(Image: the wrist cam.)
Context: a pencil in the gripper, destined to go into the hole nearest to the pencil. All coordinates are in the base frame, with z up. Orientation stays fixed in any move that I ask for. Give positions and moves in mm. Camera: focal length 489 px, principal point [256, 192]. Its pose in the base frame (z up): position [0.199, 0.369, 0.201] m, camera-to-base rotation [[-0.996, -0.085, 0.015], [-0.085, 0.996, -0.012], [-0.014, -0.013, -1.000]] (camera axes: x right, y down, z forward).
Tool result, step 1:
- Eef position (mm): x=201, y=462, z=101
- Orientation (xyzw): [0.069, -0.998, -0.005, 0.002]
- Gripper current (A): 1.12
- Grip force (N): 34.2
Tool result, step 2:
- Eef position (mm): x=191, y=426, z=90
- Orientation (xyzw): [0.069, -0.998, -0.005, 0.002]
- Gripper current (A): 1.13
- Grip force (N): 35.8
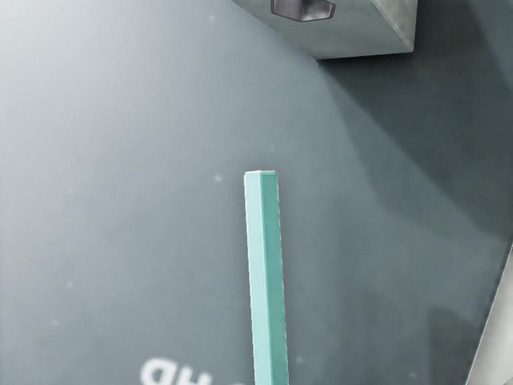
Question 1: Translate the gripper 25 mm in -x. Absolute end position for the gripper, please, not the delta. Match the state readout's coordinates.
x=166, y=426, z=90
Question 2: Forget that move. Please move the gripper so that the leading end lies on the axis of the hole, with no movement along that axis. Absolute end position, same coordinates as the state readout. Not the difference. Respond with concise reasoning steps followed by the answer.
Now at x=191, y=426, z=90
Move by x=-6, y=0, z=2
x: 191 - 6 = 185
y: 426 + 0 = 426
z: 90 + 2 = 92
Answer: x=185, y=426, z=92
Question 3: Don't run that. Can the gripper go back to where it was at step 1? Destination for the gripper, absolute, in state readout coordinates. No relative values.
x=201, y=462, z=101
